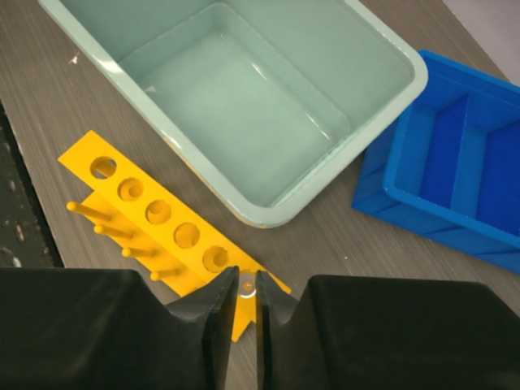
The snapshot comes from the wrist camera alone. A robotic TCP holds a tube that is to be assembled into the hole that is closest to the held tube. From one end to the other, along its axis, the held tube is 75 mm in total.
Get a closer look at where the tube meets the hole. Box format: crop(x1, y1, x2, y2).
crop(200, 230, 300, 330)
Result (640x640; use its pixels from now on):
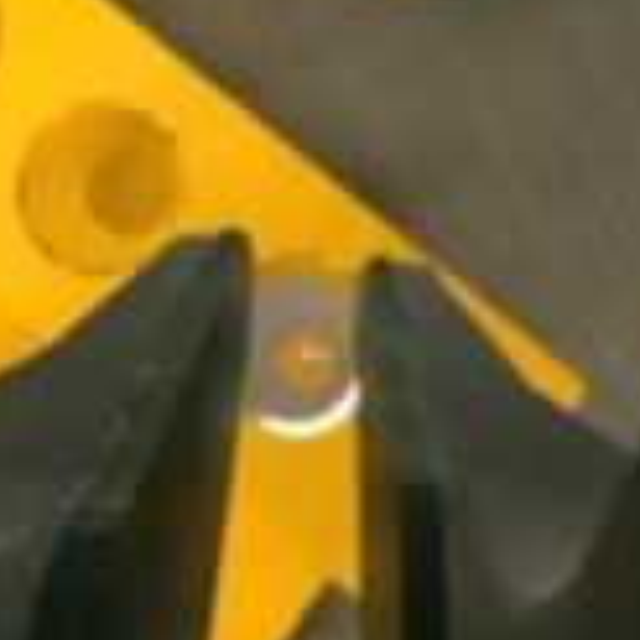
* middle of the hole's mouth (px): [293, 340]
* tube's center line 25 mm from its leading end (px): [306, 357]
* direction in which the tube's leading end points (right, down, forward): [-0.03, 0.34, 0.94]
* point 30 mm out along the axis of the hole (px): [307, 361]
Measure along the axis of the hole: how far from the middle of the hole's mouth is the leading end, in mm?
Can't tell exactly when looking along the axis: roughly 2 to 25 mm. A side view would help.
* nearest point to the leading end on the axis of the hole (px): [297, 346]
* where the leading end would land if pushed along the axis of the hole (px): [305, 352]
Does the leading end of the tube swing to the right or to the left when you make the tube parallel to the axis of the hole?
left
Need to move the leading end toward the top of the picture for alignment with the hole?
yes
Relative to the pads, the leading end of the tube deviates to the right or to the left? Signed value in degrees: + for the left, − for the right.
0
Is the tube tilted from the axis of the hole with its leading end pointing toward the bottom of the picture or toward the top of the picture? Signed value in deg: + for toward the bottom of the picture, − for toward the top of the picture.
5
